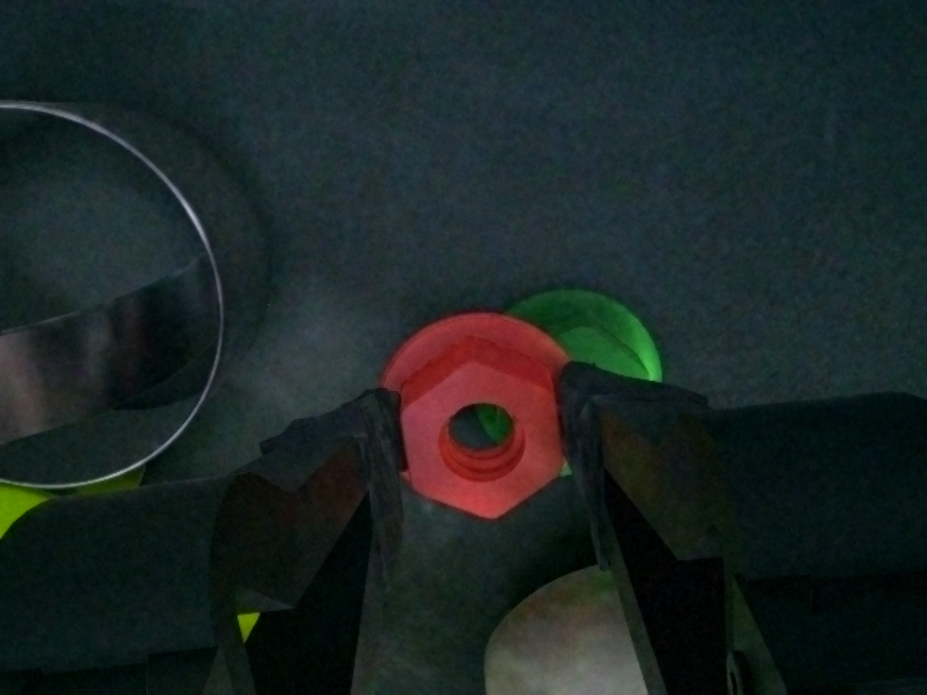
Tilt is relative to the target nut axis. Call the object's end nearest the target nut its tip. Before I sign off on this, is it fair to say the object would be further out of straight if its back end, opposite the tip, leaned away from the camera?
Yes

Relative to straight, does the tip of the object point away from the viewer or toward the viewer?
toward

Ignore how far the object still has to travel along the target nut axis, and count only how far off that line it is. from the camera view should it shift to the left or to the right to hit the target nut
to the right

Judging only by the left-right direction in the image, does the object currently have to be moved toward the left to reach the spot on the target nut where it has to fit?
No
